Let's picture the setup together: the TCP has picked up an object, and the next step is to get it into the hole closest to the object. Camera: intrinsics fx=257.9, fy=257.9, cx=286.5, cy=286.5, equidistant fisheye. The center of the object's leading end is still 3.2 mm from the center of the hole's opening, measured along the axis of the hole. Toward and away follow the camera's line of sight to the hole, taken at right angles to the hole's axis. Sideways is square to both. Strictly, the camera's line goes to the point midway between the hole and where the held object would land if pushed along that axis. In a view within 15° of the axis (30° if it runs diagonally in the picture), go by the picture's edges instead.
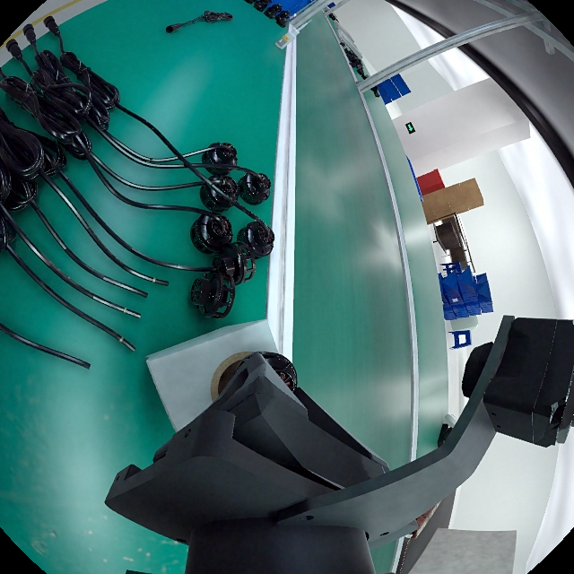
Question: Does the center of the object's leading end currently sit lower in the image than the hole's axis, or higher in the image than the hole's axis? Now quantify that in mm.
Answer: 9.3 mm higher

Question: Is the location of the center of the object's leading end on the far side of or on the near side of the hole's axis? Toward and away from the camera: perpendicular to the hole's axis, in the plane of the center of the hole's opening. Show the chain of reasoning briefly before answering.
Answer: Leading end at (261, 379), hole at (248, 388)
Gap along the axis ≈ 3.2 mm
Pushed straight in, it lands at (259, 379)
Its miss has a component of 5.2 px to the far side
Scale that way ≈ 1.42 px/mm
Offset = 5.2 / 1.42 = 3.7 mm
Final answer: Far side
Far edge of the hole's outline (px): (273, 401)
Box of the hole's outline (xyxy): [217, 358, 276, 418]
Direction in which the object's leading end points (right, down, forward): [-0.47, 0.14, 0.87]
